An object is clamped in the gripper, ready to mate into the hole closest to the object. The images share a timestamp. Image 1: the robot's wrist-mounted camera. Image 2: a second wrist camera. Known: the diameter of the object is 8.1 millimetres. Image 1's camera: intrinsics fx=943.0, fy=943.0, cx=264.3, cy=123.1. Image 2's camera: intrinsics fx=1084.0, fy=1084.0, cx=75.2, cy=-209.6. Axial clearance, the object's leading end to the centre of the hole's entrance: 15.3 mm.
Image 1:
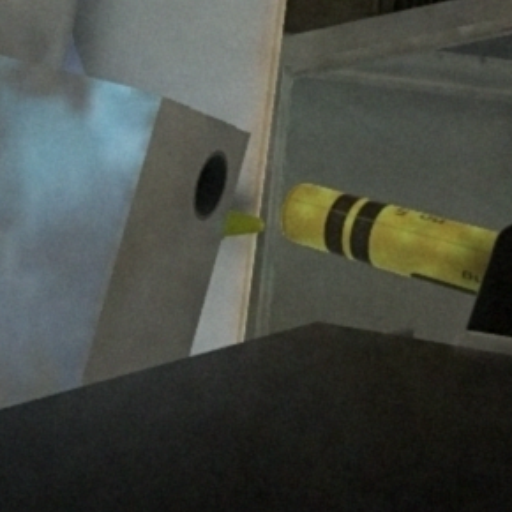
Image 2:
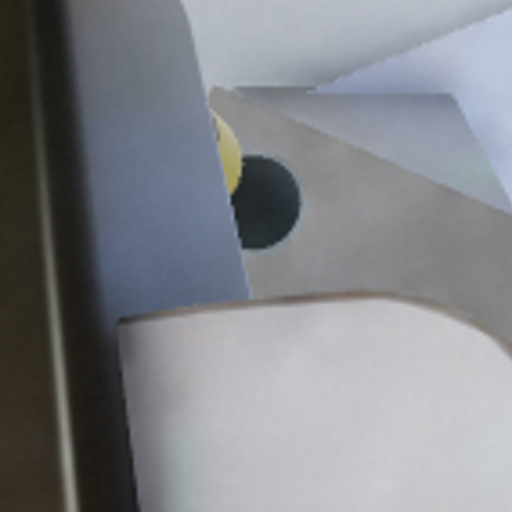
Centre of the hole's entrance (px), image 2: (251, 201)
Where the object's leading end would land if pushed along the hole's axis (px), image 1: (198, 183)
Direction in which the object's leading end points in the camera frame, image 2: [0.40, 0.53, 0.75]
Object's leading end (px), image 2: (197, 164)
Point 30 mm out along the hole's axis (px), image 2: (184, 24)
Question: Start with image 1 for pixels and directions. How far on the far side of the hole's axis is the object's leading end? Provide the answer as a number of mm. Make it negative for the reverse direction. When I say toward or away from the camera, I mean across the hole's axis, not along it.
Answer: -4
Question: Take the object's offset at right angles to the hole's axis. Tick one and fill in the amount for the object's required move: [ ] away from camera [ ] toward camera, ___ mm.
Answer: Away from camera, 4 mm
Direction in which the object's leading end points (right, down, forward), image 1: [-0.80, -0.18, 0.57]
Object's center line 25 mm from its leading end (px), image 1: (465, 258)
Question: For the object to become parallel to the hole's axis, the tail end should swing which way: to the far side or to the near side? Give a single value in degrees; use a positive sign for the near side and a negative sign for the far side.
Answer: -13
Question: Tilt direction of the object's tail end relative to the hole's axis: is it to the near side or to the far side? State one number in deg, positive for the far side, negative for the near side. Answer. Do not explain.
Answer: -13
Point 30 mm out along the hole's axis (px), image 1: (406, 240)
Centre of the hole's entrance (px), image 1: (211, 185)
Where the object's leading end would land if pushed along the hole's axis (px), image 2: (230, 243)
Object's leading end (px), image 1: (296, 211)
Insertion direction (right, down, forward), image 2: [0.28, 0.70, 0.66]
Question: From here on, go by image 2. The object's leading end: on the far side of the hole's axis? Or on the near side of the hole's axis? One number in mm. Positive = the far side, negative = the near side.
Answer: -3
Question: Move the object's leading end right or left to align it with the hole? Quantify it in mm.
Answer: Right, 3 mm
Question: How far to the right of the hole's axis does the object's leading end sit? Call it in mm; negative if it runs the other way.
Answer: -3
